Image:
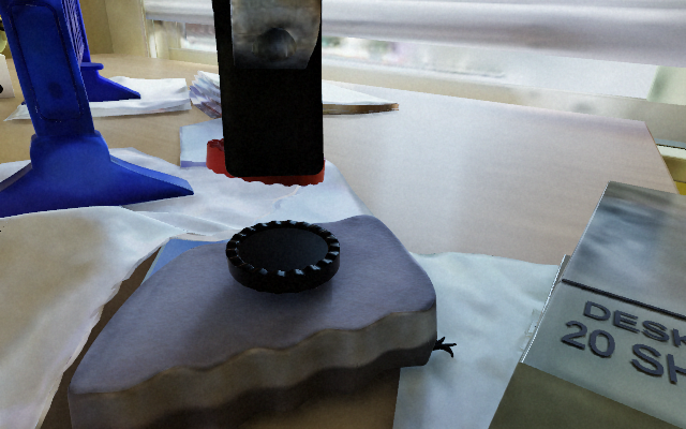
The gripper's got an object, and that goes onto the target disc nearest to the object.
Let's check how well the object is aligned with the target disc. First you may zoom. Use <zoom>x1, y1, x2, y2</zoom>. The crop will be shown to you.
<zoom>170, 110, 420, 360</zoom>
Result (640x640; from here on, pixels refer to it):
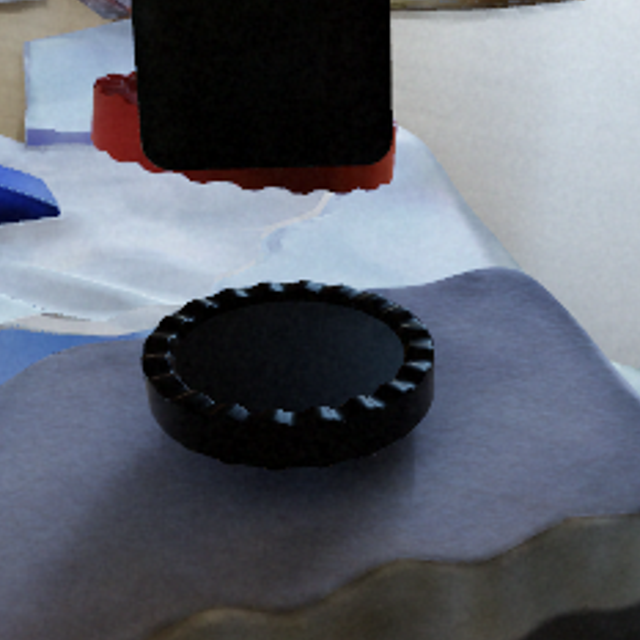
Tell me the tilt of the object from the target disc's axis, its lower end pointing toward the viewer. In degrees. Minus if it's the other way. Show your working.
If it were straight, the object would be seen about 70° from end-on
It's seen about 79° from end-on
Its tail end leans 79 - 70 = 9° away from the viewer, so its lower end points toward the viewer
Final answer: +9
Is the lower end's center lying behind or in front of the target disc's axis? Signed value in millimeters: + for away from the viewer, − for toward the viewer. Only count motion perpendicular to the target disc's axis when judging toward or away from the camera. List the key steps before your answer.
Lower end at (246,158), target disc at (290,341)
Gap along the axis ≈ 19.0 mm
Pushed straight on, it lands at (251,318)
Its miss has a component of 23.9 px away from the viewer
Scale that way ≈ 4.37 px/mm
Offset = 23.9 / 4.37 = 5.5 mm
Final answer: +5.5
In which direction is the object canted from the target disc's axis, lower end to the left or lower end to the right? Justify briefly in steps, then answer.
Lower end at (246,158)
10 mm back along its center line: (257,62)
If it were straight, that would be at (243,64)
The difference has a component of 14.4 px to the right
At about 10.01 px/mm, that's 14.4 / 10.01 = 1.4 mm
Its tail end leans asin(1.4 / 10) = 8° that way, so its lower end points to the left
Final answer: left
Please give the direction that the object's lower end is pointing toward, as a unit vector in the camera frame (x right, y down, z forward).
[-0.16, 0.95, 0.26]
